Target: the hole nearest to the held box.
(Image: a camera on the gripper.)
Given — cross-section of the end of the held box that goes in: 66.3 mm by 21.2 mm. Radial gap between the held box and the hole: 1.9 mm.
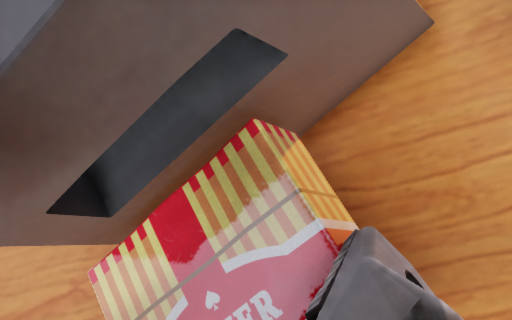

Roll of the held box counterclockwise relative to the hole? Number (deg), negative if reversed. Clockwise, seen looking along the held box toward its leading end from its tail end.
0

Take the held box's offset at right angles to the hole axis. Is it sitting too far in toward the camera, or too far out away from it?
Too far out away from it

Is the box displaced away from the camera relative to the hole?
Yes

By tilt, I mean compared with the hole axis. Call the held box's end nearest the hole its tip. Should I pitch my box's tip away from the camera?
No.

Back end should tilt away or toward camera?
away
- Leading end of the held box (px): (187, 203)
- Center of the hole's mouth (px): (162, 136)
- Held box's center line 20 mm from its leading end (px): (220, 266)
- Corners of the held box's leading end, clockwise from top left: (83, 272), (252, 115), (295, 131), (136, 272)
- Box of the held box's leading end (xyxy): [83, 115, 295, 272]
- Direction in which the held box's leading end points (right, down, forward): [-0.47, -0.77, 0.44]
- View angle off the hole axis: 61°
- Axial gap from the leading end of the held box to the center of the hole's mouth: 11.8 mm
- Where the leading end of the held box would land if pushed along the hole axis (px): (169, 168)
